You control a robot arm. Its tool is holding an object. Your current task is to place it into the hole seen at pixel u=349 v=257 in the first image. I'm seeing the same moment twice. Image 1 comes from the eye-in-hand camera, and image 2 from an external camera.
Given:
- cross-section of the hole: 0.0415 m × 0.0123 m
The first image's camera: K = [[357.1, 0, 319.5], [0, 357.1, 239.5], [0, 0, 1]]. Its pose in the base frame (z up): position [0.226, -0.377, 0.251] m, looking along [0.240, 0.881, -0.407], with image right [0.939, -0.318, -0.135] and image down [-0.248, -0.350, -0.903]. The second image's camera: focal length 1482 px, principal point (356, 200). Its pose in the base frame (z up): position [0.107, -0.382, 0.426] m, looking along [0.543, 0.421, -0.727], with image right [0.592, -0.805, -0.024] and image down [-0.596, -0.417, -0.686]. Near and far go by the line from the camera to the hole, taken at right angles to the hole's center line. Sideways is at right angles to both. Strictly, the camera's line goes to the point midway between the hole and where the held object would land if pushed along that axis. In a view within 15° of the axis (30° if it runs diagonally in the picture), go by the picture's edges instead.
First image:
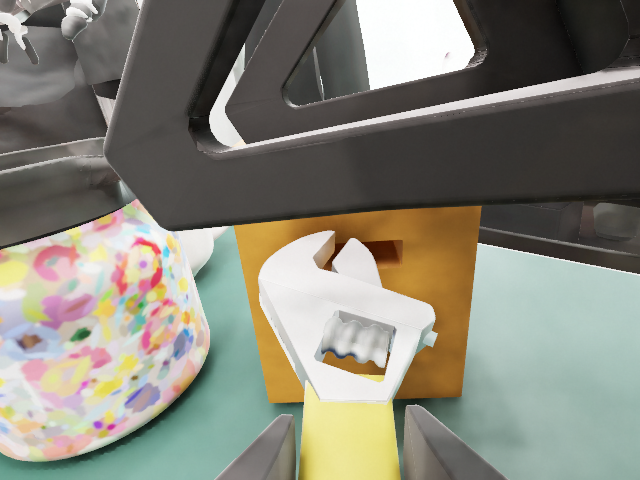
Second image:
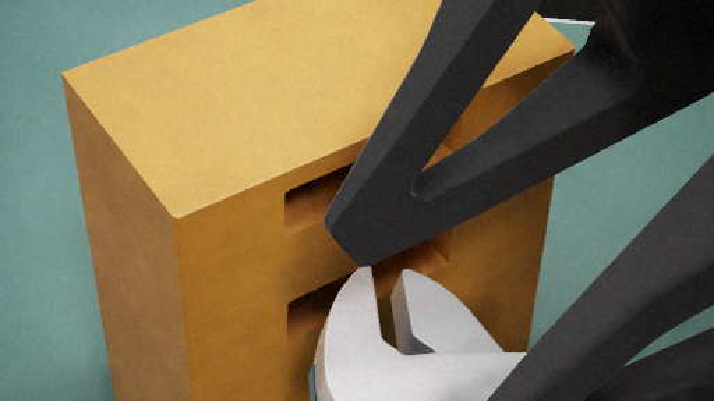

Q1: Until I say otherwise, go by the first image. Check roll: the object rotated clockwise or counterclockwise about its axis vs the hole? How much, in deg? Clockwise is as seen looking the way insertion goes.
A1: clockwise, 6°
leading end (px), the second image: (352, 281)
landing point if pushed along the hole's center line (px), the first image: (327, 235)
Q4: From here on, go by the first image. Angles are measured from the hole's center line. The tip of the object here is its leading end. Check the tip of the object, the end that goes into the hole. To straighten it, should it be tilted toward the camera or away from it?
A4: Away from it
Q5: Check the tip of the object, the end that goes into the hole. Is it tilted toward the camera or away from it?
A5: Toward the camera
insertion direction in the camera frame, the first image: [0.04, -0.42, 0.91]
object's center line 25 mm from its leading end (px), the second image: (416, 380)
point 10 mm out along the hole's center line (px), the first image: (350, 269)
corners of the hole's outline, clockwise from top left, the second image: (286, 303), (452, 225), (449, 264), (287, 341)
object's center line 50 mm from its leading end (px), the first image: (322, 358)
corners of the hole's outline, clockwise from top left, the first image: (294, 246), (402, 239), (402, 267), (298, 273)
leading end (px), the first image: (326, 240)
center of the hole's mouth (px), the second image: (370, 283)
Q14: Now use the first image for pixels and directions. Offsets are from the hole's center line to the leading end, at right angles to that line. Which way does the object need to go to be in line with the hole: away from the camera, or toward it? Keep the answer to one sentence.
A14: It needs to go away from the camera.
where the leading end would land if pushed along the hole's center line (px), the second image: (339, 266)
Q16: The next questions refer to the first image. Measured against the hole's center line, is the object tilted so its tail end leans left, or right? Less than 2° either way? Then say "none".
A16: none
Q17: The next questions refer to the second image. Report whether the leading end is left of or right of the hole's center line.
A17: left
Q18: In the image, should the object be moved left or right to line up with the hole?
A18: Right
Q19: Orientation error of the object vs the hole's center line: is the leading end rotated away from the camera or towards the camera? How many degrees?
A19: towards, 11°
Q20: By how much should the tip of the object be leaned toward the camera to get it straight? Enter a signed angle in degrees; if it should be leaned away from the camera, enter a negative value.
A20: -11°
